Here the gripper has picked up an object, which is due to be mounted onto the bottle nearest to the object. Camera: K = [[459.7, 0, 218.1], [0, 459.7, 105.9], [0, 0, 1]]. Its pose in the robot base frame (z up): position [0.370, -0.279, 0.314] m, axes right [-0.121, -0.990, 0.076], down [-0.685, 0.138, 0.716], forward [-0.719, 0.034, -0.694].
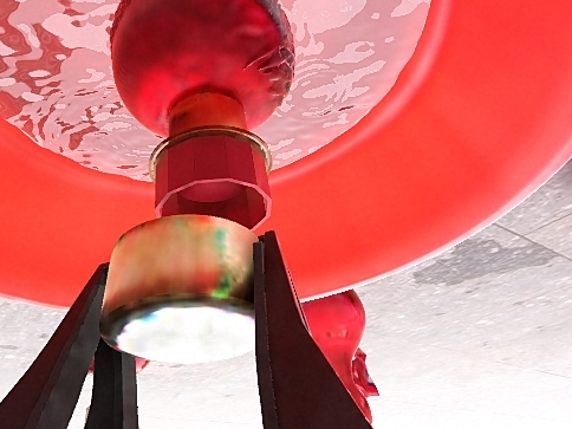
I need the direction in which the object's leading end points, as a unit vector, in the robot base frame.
[-0.05, -0.02, -1.00]

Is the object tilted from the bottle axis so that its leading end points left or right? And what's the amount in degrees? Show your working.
Leading end at [188, 256]
20 mm back along its center line: [188, 324]
If it were straight, that would be at [191, 325]
The difference has a component of 2.2 px left
At about 3.72 px/mm, that's 2.2 / 3.72 = 0.6 mm
Its rear end leans asin(0.6 / 20) = 2° that way, so its leading end points right
=> right, 2°

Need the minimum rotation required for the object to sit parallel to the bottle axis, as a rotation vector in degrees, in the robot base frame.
[1, -3, 0]

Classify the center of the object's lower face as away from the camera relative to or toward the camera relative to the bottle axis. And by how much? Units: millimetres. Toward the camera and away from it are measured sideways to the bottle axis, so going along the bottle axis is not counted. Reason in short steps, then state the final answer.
Leading end at [188, 256], bottle at [213, 213]
Gap along the axis ≈ 18.5 mm
Pushed straight on, it lands at [187, 203]
Its miss has a component of 11.3 px toward the camera
Scale that way ≈ 1.61 px/mm
Offset = 11.3 / 1.61 = 7.0 mm
=> toward, 7.0 mm

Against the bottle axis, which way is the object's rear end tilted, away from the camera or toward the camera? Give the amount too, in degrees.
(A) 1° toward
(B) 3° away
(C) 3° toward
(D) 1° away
C

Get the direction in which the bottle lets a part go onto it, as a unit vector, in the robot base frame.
[0.00, 0.00, -1.00]
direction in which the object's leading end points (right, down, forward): [-0.05, -0.68, 0.73]
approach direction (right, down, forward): [-0.08, -0.72, 0.69]
